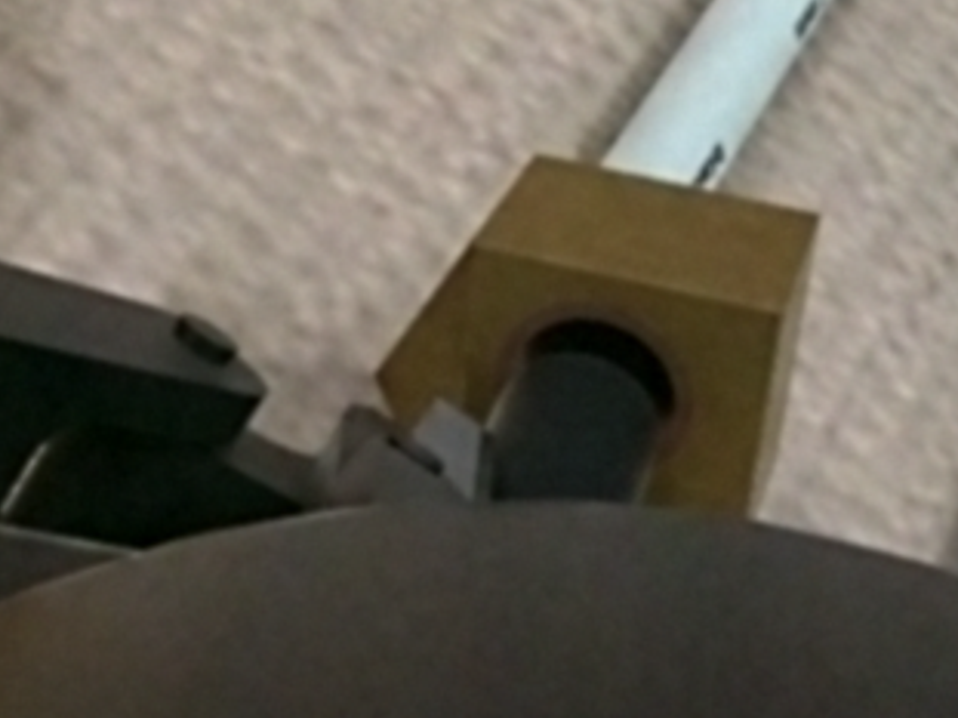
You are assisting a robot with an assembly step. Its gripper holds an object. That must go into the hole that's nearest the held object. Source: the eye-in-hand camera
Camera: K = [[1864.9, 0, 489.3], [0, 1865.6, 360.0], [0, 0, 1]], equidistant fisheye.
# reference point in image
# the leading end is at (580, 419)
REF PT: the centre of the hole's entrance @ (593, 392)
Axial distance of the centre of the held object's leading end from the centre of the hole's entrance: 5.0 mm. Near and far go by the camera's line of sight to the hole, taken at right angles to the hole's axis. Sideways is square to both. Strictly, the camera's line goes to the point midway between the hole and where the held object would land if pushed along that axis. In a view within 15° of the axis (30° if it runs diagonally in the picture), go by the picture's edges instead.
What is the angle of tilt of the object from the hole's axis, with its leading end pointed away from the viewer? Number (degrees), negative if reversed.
2
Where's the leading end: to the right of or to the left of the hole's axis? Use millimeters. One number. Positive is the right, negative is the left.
0.1
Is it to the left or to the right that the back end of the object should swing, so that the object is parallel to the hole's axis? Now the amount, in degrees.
Left, 3°
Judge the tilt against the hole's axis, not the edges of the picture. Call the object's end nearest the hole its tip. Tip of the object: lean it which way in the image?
Right
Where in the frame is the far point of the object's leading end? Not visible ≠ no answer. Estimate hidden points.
(550, 477)
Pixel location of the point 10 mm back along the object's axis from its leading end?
(559, 470)
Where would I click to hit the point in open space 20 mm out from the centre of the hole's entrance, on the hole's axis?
(539, 495)
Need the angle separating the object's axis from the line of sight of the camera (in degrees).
35°
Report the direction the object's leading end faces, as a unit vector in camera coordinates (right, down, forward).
[0.26, -0.50, 0.83]
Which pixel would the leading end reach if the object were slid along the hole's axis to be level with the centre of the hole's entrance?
(593, 394)
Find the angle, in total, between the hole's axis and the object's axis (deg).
3°
